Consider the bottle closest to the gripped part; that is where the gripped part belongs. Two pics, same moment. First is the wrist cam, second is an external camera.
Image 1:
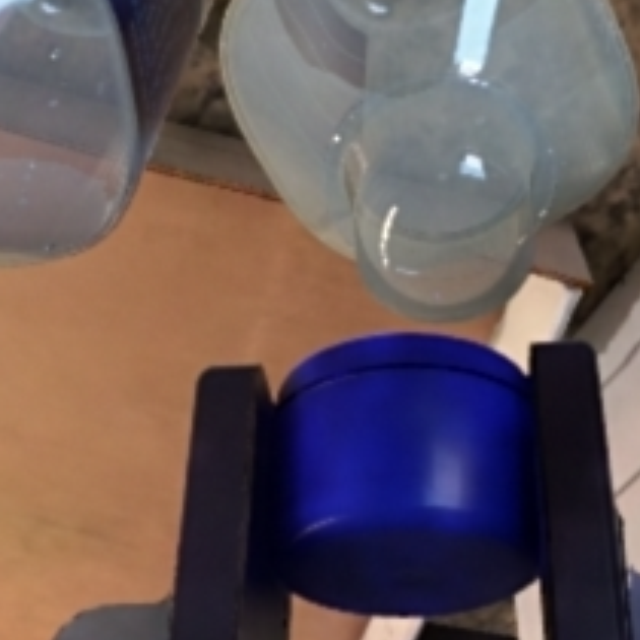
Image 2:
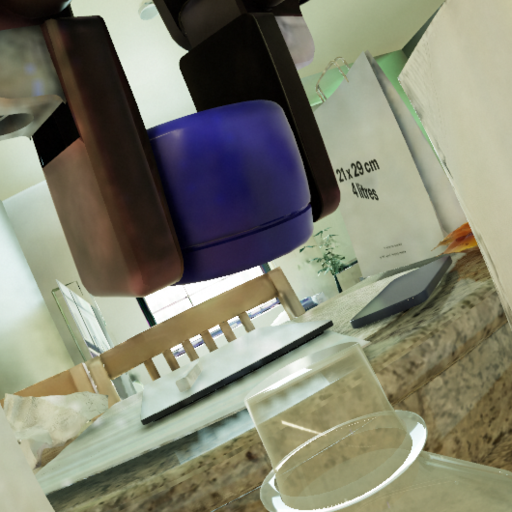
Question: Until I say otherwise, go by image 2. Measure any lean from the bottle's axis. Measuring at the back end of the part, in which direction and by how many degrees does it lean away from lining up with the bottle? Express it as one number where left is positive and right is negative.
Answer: -11°
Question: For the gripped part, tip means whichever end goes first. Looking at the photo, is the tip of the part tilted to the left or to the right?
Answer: To the left.
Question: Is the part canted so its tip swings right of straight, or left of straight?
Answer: Left
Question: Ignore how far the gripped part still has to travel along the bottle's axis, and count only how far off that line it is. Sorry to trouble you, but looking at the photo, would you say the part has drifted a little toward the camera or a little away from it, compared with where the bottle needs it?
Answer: toward
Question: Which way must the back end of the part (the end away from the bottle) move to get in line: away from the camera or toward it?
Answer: Away from the camera
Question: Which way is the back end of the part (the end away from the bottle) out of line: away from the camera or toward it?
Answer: Toward it
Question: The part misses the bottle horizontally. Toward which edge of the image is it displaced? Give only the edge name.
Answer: left
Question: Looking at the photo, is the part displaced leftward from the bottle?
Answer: Yes
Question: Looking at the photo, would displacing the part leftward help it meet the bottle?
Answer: No
